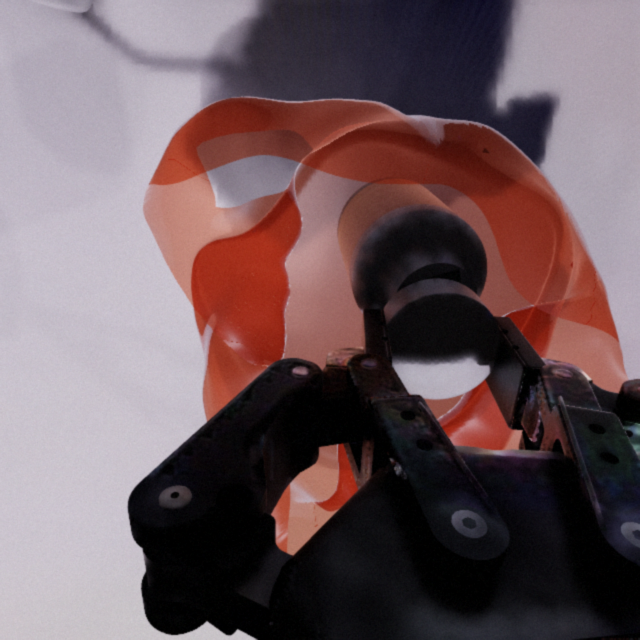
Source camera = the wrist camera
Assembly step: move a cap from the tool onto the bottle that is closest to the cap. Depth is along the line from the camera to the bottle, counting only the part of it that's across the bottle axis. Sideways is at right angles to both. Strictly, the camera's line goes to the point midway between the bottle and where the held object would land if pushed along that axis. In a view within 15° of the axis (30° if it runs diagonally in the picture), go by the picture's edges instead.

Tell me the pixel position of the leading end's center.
(432, 331)
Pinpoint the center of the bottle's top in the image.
(435, 302)
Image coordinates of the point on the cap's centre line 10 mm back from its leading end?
(437, 343)
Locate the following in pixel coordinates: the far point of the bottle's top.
(453, 332)
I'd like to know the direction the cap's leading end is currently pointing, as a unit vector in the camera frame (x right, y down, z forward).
[0.04, -0.39, 0.92]
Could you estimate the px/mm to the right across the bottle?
2.8
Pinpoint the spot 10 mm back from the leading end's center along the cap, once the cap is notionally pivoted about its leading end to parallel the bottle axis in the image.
(440, 345)
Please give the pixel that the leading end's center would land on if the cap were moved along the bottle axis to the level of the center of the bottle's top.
(425, 319)
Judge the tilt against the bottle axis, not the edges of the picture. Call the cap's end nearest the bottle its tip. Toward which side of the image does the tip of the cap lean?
Right
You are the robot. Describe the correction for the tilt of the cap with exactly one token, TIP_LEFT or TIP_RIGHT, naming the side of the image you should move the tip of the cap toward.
TIP_LEFT
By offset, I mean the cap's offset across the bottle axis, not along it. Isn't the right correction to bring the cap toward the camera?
Yes
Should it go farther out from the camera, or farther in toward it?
Farther in toward the camera, 4.1 mm.
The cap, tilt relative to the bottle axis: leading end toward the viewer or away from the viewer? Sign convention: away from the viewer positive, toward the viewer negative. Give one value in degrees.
7
